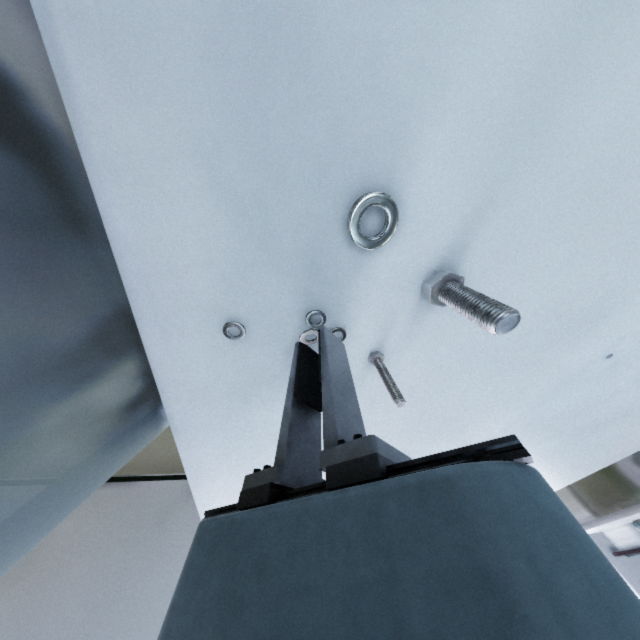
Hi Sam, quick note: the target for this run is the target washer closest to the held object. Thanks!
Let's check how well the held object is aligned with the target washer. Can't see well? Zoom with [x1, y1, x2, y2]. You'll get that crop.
[250, 260, 350, 360]
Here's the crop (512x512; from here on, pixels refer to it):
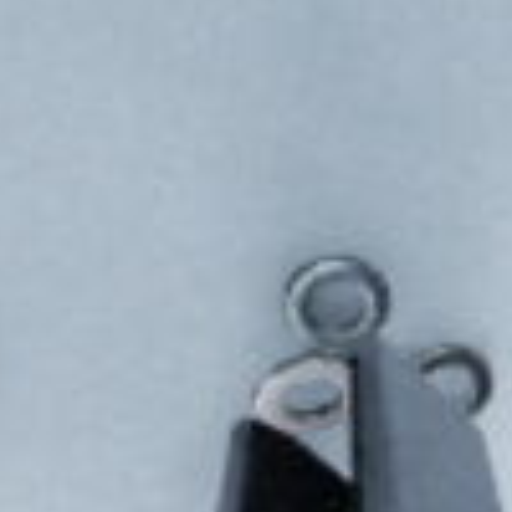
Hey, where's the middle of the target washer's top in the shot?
(337, 307)
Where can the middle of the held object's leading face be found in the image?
(310, 390)
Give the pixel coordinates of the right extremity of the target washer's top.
(391, 299)
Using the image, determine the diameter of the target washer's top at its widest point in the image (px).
108 px
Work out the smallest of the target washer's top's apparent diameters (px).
92 px
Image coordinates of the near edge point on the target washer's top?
(330, 260)
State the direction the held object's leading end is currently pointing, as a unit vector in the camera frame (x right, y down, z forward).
[-0.18, -0.74, 0.65]
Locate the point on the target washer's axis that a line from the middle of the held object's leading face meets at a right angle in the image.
(348, 365)
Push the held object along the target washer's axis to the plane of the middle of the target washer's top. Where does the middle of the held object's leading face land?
(303, 330)
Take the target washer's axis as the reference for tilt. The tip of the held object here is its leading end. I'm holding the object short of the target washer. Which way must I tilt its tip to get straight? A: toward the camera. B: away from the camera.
B
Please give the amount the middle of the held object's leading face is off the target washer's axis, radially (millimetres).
7.8 mm
